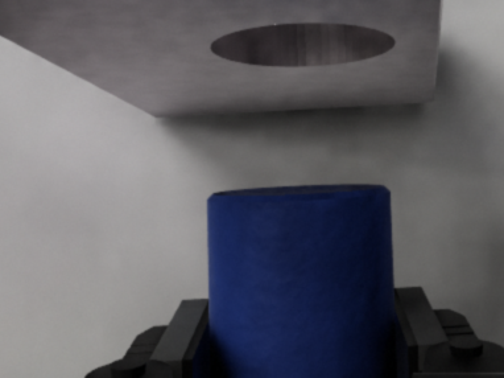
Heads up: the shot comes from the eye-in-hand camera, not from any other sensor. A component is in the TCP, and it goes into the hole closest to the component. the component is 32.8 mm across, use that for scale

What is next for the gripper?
Tilt the component's rear end 7° toward the camera, pivoting on its leading end. Move the component 1.6 mm right and 2.7 mm toward the camera. Then slide it straight in.
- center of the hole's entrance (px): (303, 47)
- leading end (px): (299, 189)
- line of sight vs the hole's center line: 76°
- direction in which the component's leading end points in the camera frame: [-0.04, -1.00, 0.09]
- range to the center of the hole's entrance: 16.4 cm
